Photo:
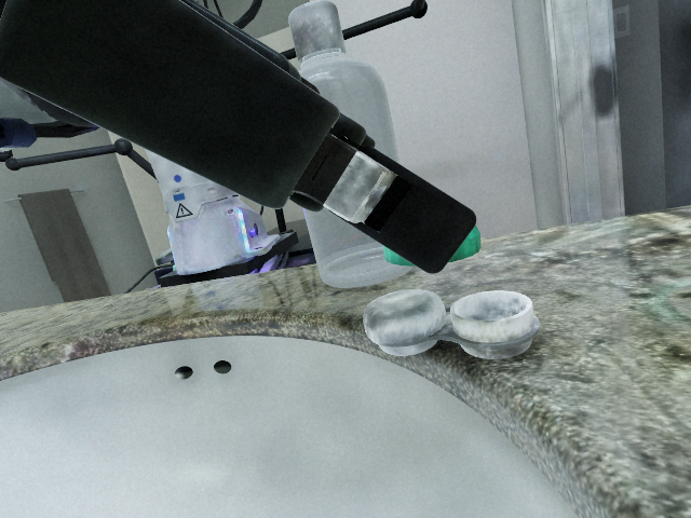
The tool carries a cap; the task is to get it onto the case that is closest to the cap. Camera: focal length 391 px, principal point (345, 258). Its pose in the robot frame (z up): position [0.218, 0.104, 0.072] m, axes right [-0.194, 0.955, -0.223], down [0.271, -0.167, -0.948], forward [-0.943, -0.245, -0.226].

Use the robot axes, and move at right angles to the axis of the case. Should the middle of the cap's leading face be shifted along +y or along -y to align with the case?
+y
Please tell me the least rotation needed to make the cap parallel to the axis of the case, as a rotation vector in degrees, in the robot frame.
[3, 1, 0]
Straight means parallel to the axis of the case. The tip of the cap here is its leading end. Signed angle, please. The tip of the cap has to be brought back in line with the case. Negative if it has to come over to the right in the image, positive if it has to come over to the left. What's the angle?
-3°
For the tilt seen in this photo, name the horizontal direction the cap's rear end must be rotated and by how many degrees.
Left, 3°
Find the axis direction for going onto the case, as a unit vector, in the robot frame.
[0.00, 0.00, -1.00]
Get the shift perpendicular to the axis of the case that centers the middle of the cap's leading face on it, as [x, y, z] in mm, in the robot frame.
[-2.9, 16.2, 0.0]
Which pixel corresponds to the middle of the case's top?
(489, 304)
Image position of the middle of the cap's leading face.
(431, 252)
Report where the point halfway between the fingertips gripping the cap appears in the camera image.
(450, 236)
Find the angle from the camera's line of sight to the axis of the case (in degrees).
67
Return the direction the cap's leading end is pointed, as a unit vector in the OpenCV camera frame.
[0.16, 0.96, 0.23]
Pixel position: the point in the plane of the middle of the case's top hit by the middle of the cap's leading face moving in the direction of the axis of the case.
(442, 314)
